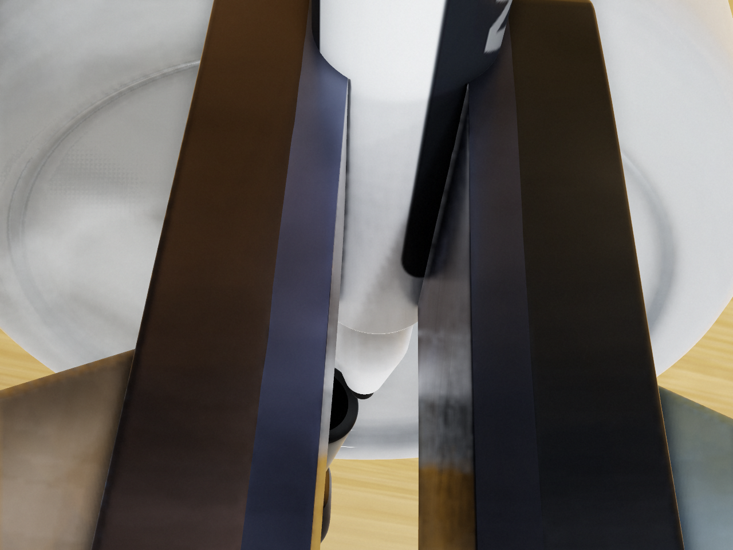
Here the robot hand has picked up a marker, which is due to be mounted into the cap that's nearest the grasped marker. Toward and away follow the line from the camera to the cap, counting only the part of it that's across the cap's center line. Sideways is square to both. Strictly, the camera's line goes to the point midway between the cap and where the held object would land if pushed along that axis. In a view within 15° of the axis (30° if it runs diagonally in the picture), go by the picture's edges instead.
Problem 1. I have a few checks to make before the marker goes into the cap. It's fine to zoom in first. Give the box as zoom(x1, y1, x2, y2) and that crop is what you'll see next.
zoom(190, 100, 590, 500)
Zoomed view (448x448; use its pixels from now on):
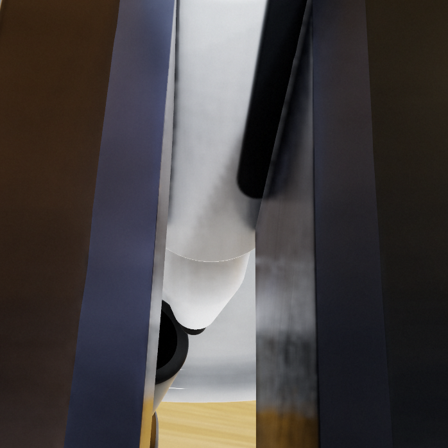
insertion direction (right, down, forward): [-0.27, 0.57, 0.77]
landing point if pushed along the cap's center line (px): [175, 359]
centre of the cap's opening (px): [138, 335]

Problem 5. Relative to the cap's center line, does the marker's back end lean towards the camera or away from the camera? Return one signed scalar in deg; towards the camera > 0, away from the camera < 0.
+8
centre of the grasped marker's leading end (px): [192, 330]

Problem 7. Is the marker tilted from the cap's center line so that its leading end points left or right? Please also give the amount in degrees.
right, 10°
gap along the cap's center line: 5.8 mm

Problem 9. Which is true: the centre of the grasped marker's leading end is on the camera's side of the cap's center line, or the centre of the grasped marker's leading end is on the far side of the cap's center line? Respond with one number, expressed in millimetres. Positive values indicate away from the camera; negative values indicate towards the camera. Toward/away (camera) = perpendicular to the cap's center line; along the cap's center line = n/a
-0.3

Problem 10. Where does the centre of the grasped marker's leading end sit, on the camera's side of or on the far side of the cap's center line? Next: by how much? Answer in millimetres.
camera's side, 0.3 mm
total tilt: 13°
